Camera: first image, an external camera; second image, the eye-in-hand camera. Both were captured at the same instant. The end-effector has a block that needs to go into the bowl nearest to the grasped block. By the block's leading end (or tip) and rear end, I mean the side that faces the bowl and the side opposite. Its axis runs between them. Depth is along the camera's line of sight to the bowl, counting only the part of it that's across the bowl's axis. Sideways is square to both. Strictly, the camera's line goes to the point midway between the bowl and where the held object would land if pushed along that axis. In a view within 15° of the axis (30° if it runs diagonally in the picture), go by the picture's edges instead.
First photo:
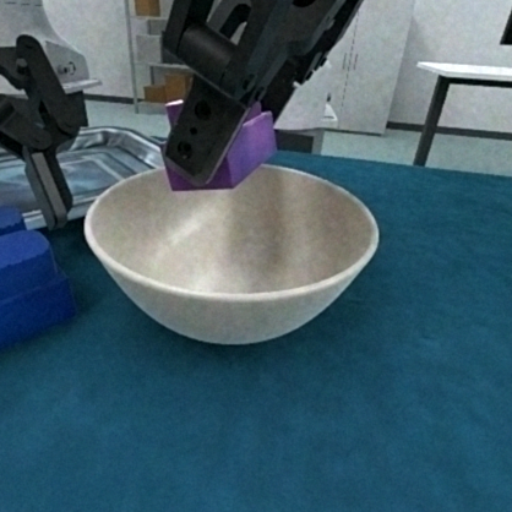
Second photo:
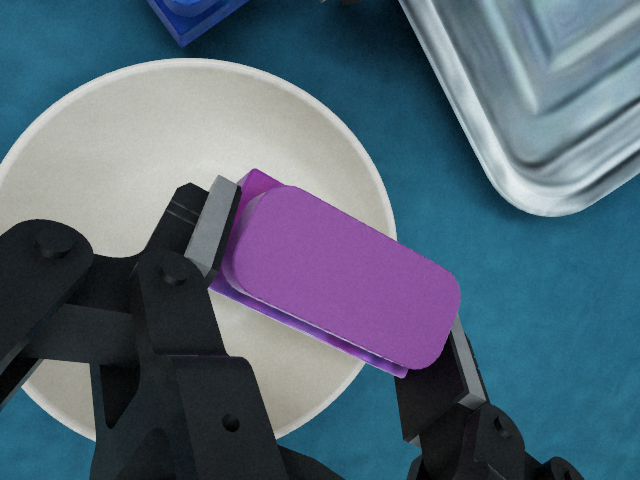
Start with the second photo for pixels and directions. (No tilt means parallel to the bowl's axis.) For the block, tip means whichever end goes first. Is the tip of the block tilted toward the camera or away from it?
away
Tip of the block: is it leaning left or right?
Left.
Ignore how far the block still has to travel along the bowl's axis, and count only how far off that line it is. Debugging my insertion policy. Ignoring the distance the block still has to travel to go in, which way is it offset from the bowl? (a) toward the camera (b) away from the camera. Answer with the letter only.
b
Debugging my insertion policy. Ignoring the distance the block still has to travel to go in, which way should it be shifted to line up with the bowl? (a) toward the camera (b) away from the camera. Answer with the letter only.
a
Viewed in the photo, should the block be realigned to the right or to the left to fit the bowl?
Left
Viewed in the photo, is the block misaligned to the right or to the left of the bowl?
Right
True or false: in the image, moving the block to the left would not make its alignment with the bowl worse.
True
